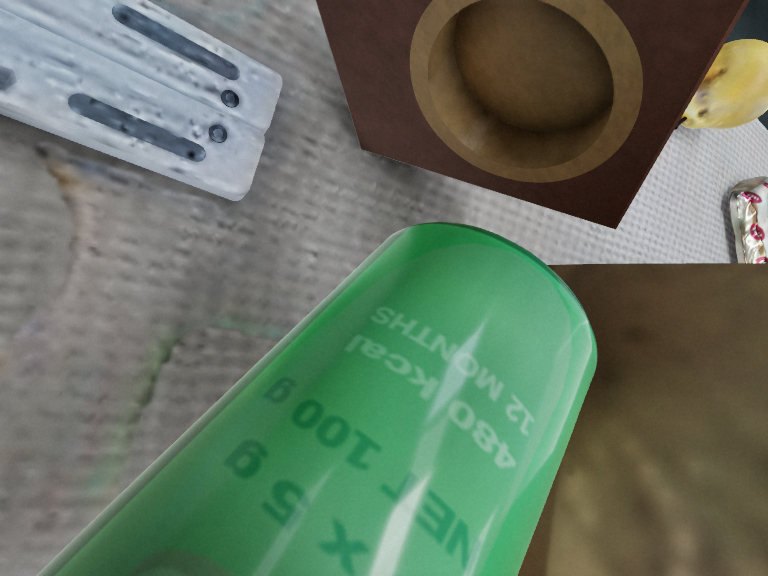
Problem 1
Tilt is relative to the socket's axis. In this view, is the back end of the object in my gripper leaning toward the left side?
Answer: Yes
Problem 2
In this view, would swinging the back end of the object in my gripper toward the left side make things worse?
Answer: Yes
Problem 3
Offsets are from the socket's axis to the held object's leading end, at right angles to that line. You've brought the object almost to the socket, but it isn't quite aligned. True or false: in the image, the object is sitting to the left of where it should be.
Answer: False
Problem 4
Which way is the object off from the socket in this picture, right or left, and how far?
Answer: Right, 24.4 mm
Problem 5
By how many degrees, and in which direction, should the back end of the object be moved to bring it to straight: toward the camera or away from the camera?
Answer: 16.8°, away from the camera
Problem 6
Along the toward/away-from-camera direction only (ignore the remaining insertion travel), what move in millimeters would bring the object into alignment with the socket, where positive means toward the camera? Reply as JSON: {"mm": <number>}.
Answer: {"mm": -1.9}
